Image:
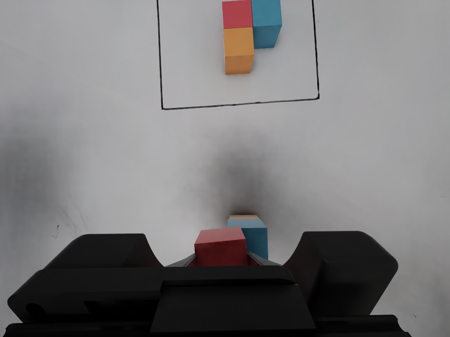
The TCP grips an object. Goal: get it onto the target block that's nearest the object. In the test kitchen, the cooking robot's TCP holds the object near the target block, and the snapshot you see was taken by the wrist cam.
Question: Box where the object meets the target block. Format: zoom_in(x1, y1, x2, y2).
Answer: zoom_in(130, 140, 300, 310)
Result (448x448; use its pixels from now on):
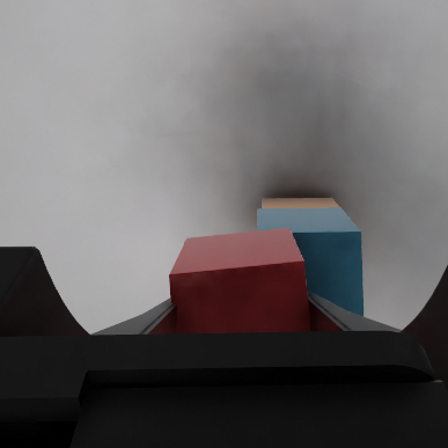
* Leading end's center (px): (243, 286)
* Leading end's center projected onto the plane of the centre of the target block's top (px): (243, 284)
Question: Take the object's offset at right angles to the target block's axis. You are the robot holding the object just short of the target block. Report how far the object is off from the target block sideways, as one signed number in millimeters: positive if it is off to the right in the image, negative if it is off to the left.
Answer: -25.6 mm
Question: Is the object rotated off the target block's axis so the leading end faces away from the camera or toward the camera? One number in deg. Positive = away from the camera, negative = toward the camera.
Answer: 2
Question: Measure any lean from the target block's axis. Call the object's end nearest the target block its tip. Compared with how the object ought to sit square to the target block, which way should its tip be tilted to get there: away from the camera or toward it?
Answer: Toward it
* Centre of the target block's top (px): (310, 285)
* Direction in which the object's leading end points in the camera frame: [-0.02, 0.10, 0.99]
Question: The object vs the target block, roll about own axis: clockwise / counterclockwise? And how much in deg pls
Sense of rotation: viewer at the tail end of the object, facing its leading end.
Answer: Counterclockwise, 4°
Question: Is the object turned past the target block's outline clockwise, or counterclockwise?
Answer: counterclockwise
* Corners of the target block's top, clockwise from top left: (257, 232), (362, 231), (365, 339), (258, 340)
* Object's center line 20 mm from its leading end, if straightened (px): (241, 311)
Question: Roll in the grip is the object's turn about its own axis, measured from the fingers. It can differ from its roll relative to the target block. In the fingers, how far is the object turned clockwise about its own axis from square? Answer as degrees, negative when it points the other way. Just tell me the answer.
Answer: -5
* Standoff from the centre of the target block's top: 1.8 mm
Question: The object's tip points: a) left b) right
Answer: a
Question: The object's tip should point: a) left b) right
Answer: b
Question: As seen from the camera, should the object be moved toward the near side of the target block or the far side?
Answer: far
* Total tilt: 3°
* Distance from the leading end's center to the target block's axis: 25.8 mm
